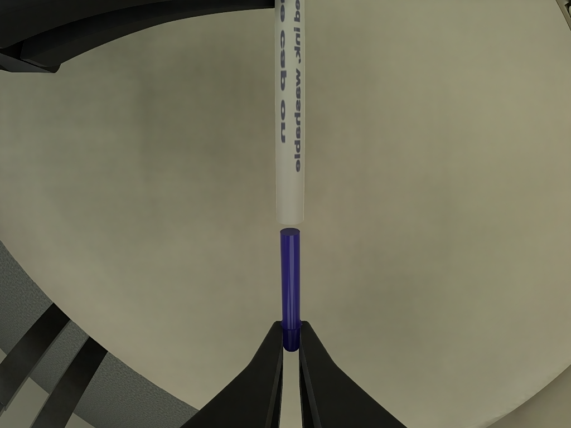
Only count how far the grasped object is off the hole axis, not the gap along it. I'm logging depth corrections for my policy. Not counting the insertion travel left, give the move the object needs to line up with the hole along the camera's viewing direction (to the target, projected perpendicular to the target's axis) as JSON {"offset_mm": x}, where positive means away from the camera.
{"offset_mm": 1.9}
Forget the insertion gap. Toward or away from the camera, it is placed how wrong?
Too much toward the camera
